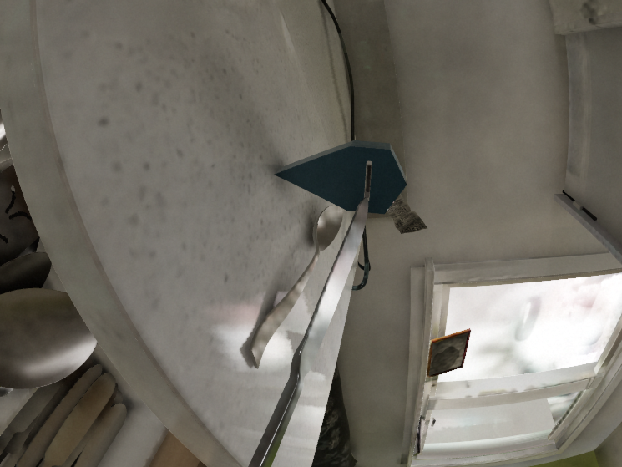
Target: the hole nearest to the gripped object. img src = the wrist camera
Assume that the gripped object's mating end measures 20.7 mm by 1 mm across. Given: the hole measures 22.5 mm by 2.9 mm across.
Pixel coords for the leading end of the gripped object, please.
(367, 201)

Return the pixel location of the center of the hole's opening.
(367, 181)

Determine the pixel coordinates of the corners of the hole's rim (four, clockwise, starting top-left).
(366, 164), (371, 164), (368, 198), (364, 197)

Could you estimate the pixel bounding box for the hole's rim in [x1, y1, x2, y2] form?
[364, 164, 371, 198]

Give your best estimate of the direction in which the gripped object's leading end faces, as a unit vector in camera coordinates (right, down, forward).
[0.34, -0.73, 0.59]

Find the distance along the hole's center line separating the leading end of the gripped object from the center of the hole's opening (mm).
29.6

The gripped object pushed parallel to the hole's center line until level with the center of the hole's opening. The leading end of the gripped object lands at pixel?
(370, 185)

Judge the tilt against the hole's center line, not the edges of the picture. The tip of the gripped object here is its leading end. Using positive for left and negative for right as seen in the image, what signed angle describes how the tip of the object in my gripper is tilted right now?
-6.3°

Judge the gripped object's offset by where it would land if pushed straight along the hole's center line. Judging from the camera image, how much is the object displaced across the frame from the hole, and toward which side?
2.3 mm toward the right

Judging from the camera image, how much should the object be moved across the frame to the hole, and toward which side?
2.3 mm toward the left

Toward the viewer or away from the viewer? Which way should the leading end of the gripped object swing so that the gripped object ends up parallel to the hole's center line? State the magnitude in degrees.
22.4° away

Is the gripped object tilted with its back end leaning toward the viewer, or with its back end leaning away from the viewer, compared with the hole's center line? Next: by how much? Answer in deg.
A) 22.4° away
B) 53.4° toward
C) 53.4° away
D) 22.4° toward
A

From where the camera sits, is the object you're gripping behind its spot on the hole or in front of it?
Behind

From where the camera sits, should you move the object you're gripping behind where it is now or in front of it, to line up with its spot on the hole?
In front

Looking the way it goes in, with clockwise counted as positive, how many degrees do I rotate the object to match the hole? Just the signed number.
+3.4

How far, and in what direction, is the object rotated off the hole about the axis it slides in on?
3.4 degrees counterclockwise

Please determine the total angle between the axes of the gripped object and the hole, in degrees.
23.3
